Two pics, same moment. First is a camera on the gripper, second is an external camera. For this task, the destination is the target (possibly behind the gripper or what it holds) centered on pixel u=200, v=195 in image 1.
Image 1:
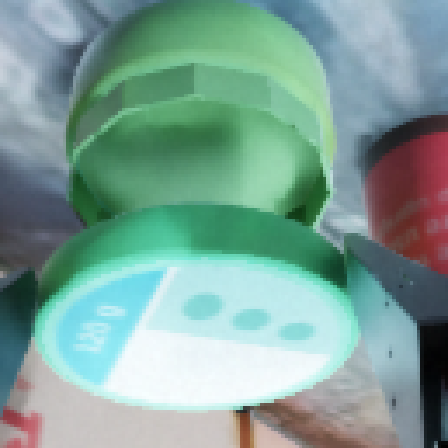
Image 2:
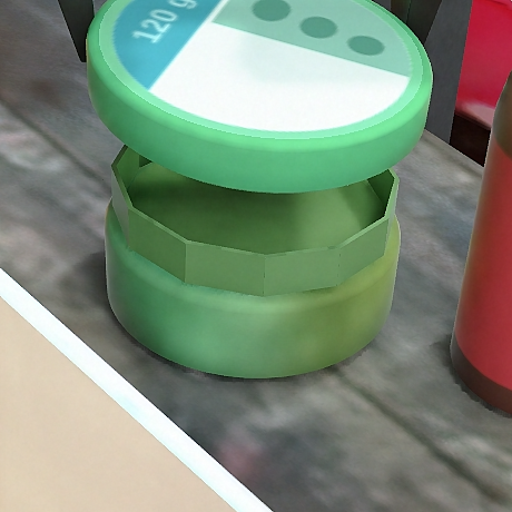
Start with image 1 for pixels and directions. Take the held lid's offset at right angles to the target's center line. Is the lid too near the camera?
No

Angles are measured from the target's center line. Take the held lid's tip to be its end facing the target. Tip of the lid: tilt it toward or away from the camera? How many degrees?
Away, 3°
